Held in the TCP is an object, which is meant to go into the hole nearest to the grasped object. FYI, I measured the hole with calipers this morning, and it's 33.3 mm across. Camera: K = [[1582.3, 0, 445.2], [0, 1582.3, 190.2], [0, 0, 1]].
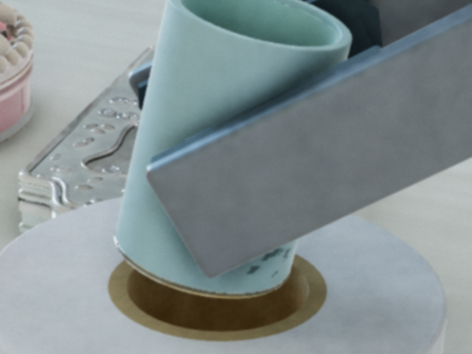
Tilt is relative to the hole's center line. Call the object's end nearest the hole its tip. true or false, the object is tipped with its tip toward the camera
true
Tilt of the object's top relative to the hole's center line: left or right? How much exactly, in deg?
Right, 11°
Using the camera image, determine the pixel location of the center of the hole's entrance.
(218, 285)
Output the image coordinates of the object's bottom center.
(201, 257)
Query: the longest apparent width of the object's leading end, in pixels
180 px
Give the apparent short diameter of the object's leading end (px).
77 px
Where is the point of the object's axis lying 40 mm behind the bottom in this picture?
(251, 55)
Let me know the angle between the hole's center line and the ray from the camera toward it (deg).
61°
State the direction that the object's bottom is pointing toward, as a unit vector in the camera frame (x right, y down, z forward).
[-0.27, 0.89, 0.36]
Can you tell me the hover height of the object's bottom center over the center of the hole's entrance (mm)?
5.8 mm
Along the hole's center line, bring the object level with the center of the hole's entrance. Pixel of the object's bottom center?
(201, 285)
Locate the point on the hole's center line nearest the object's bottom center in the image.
(219, 258)
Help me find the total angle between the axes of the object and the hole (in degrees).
11°
